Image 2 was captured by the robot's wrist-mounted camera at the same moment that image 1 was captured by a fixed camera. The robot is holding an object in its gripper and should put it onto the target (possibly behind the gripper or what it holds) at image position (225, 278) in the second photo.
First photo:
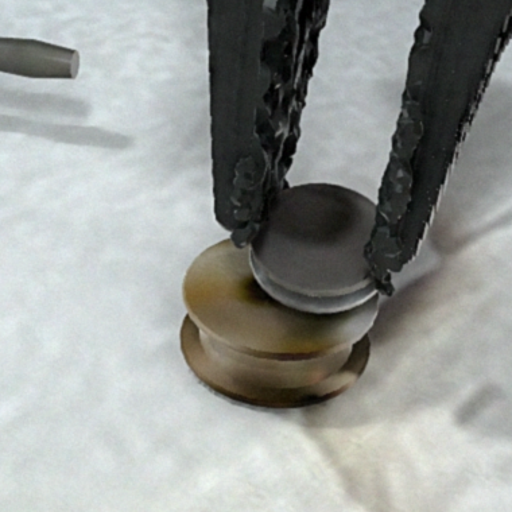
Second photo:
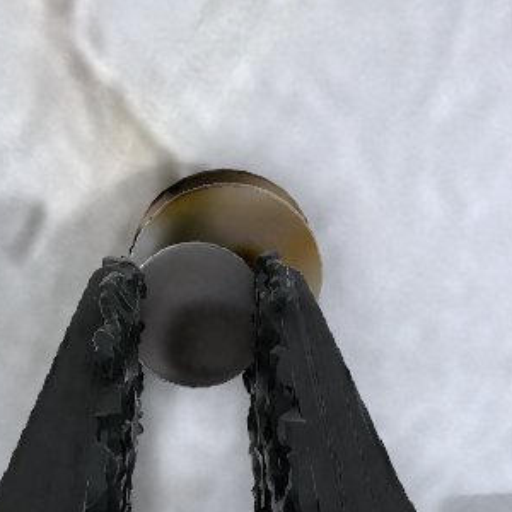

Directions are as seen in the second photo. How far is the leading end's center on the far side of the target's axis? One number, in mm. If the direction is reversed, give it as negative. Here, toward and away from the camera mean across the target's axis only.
2.7

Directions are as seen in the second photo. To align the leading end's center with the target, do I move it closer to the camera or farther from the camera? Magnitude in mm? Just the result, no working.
closer, 2.7 mm

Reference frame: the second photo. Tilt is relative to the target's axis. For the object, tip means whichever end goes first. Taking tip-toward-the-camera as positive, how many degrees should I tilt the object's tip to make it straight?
14 degrees

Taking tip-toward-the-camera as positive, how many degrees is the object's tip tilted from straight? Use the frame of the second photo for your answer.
-14 degrees

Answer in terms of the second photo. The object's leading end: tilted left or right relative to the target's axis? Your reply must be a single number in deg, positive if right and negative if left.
-1

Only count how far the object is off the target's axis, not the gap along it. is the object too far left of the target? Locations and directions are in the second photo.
yes
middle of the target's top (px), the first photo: (281, 288)
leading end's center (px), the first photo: (320, 257)
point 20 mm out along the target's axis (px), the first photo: (297, 148)
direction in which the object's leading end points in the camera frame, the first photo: [-0.08, 0.65, 0.76]
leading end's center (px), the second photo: (194, 311)
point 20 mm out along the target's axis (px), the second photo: (234, 346)
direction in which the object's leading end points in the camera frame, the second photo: [0.08, -0.08, 0.99]
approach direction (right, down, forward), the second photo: [0.08, -0.32, 0.94]
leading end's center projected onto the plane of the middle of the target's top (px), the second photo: (194, 300)
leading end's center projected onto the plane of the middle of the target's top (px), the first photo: (317, 280)

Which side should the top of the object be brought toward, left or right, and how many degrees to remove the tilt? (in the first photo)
Right, 2°

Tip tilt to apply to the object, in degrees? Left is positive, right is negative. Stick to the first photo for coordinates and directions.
+2°
